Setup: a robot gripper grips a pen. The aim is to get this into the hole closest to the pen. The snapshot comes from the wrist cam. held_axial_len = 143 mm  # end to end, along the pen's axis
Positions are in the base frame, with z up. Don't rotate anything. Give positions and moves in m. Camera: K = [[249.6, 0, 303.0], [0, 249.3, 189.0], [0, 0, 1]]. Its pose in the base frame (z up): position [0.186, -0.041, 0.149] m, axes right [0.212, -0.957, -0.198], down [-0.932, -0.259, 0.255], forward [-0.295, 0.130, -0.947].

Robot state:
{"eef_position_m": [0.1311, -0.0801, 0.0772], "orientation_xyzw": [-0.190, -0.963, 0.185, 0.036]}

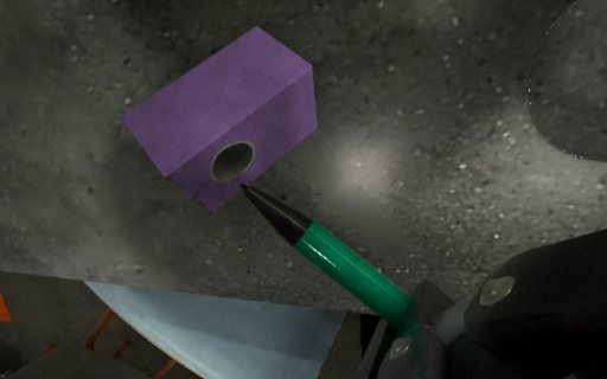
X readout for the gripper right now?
0.1311 m
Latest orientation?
[-0.190, -0.963, 0.185, 0.036]
